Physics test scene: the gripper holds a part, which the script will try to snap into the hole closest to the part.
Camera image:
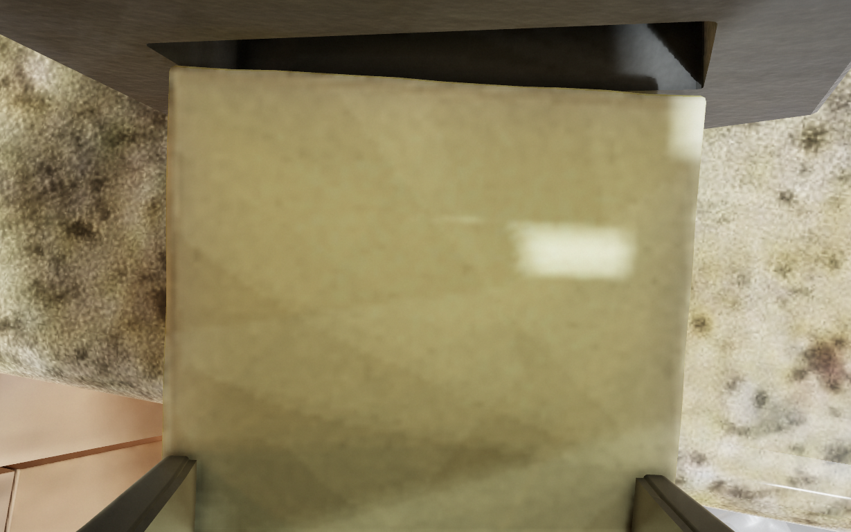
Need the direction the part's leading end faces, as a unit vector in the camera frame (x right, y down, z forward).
[0.06, -0.99, -0.10]
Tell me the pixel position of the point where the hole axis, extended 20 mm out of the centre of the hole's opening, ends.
(429, 211)
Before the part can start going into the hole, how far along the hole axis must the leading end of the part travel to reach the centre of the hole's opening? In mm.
3 mm
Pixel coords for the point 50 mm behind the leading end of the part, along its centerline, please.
(416, 442)
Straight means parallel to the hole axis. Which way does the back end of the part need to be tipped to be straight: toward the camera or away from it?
The back end needs to be tipped toward the camera.
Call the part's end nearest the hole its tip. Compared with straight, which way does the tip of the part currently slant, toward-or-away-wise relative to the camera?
Toward the camera
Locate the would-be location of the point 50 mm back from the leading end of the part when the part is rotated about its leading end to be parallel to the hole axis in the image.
(422, 457)
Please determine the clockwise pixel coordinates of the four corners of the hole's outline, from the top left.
(142, 43), (720, 20), (702, 89), (236, 100)
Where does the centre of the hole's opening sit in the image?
(435, 67)
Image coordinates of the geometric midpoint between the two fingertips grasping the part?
(405, 459)
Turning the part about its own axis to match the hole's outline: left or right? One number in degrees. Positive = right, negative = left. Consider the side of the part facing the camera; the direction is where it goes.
-17
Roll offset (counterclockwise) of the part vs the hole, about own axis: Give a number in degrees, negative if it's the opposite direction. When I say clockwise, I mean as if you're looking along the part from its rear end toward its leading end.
-17
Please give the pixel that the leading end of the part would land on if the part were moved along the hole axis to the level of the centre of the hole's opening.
(437, 66)
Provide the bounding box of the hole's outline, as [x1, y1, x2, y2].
[142, 20, 720, 100]
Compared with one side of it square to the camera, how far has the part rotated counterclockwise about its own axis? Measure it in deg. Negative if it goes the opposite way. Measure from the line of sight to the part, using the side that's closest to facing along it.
-3
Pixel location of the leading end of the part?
(436, 86)
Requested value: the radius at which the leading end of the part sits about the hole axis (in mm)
1 mm
